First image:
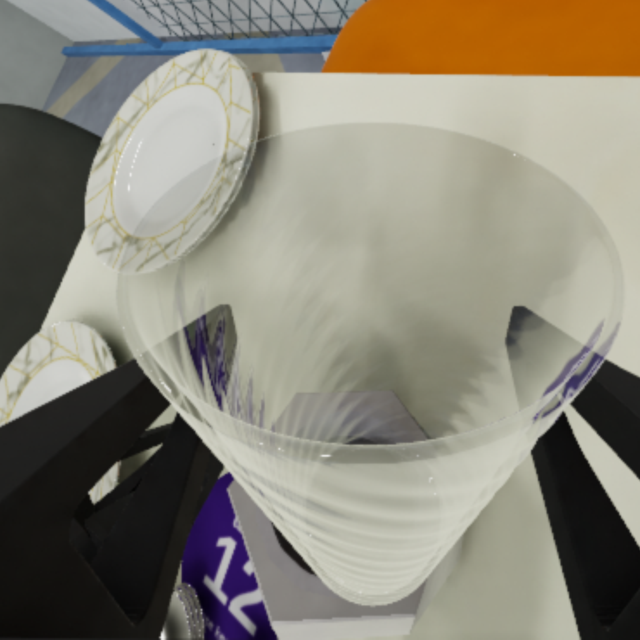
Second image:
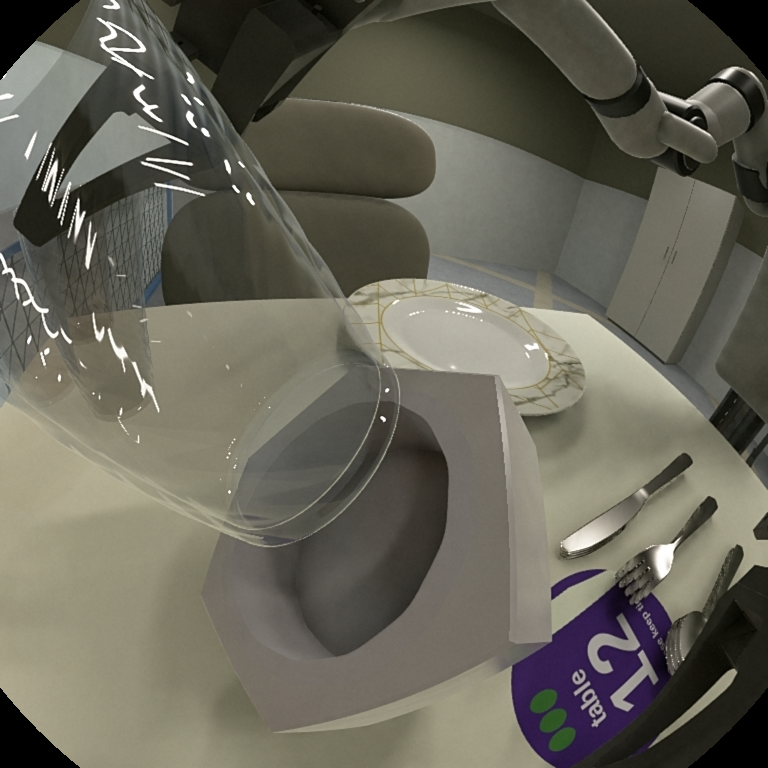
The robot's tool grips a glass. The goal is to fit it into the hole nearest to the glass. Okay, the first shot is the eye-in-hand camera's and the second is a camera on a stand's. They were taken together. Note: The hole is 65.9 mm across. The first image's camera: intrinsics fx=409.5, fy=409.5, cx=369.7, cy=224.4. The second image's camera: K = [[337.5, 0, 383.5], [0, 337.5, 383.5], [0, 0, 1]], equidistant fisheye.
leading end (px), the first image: (372, 511)
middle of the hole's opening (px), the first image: (344, 483)
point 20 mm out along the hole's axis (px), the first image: (343, 462)
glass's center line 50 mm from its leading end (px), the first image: (372, 456)
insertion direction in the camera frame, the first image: [-0.02, 0.80, 0.60]
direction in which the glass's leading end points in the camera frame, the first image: [0.01, 0.79, 0.61]
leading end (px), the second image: (303, 440)
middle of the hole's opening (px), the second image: (316, 516)
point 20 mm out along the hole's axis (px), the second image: (247, 473)
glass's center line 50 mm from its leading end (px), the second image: (146, 295)
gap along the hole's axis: 7.3 mm
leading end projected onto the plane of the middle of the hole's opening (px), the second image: (322, 455)
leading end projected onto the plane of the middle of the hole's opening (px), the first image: (372, 518)
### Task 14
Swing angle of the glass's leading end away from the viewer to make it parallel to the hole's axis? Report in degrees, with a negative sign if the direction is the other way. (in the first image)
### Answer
-1
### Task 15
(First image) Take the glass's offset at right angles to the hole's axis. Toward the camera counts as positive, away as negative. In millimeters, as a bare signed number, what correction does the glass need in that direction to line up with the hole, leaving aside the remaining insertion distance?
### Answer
-13.3
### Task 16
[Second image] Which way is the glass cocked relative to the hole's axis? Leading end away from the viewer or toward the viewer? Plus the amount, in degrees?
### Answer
away, 1°
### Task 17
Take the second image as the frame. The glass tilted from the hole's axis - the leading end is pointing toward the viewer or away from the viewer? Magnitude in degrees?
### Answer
away, 1°
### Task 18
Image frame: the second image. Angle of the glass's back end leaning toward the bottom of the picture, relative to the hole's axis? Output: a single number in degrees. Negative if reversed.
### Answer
-1
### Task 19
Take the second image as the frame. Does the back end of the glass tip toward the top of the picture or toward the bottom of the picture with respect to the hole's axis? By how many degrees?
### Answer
up, 1°
